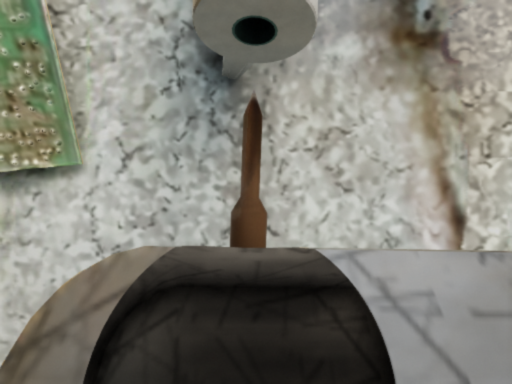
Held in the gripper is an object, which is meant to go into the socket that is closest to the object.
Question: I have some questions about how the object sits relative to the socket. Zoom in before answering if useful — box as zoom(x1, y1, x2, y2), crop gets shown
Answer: zoom(100, 0, 370, 270)
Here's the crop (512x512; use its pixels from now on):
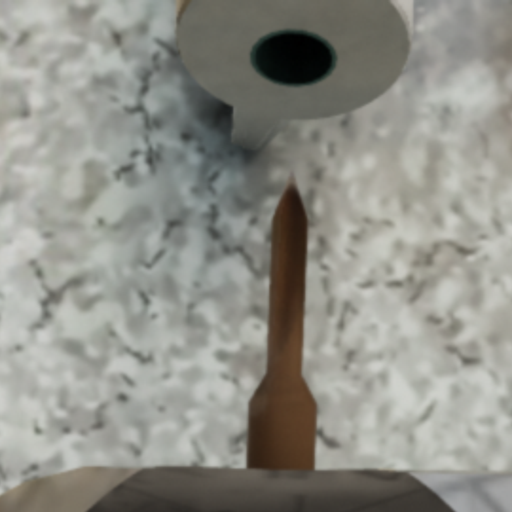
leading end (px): (292, 168)
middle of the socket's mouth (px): (293, 60)
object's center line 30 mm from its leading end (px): (283, 388)
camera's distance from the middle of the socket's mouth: 8.2 cm
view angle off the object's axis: 69.0°
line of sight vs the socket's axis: 56.8°
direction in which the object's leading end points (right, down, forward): [0.04, -1.00, -0.03]
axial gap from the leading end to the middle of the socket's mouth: 18.5 mm
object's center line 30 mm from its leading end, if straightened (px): (286, 388)
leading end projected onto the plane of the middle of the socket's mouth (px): (296, 31)
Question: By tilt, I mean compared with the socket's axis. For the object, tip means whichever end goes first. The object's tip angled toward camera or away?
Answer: toward
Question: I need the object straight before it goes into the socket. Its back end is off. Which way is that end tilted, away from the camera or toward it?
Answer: Away from the camera.
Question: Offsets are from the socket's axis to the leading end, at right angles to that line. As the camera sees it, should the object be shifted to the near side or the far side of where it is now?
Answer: the far side
